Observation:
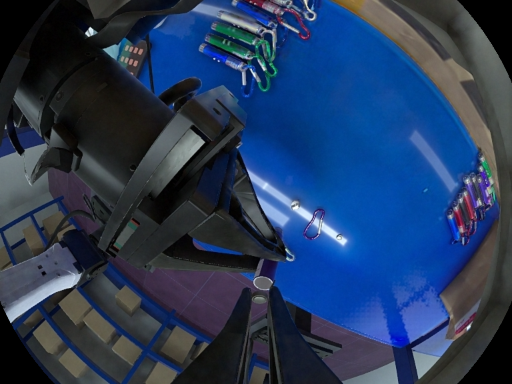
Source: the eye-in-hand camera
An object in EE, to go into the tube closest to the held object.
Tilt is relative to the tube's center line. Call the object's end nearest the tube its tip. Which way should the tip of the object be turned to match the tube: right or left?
Right
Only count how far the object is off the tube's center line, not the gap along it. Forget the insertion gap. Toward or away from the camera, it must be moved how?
Away from the camera
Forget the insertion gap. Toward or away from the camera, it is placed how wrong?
Too much toward the camera
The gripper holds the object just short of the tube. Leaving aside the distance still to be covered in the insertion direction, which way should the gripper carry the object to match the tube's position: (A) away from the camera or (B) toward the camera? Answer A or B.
A
